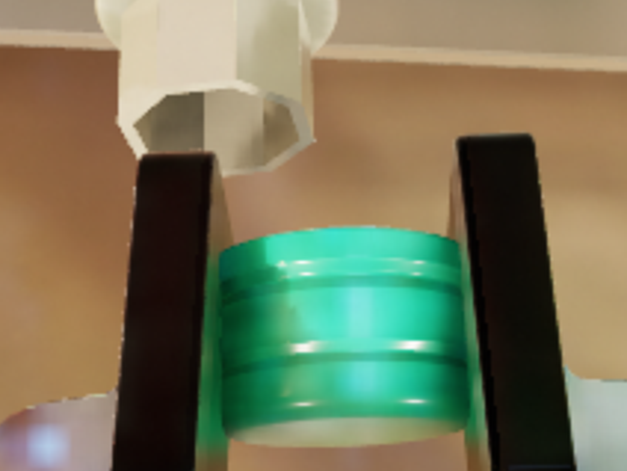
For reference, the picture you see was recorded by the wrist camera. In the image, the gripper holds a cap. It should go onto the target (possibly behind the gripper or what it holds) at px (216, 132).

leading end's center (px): (339, 261)
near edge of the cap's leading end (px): (345, 225)
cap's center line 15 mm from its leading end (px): (346, 415)
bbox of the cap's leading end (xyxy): [208, 225, 470, 290]
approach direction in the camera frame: [-0.03, -0.90, 0.43]
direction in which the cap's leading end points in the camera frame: [-0.04, -0.97, 0.26]
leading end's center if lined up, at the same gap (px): (216, 272)

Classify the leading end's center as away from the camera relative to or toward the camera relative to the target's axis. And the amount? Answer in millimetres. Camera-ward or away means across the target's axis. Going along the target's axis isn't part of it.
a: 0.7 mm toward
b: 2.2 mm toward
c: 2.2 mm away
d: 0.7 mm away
b

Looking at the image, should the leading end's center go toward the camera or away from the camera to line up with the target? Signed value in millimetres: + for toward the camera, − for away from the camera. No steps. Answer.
-2.2

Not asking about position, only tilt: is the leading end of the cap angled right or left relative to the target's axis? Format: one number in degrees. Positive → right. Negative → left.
-1

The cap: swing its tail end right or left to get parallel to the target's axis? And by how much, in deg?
left, 1 deg

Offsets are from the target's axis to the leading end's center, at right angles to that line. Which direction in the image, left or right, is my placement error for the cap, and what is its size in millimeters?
Right, 12.1 mm

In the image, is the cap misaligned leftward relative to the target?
No

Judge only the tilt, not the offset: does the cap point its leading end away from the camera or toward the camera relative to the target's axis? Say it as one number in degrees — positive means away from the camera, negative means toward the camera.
-10
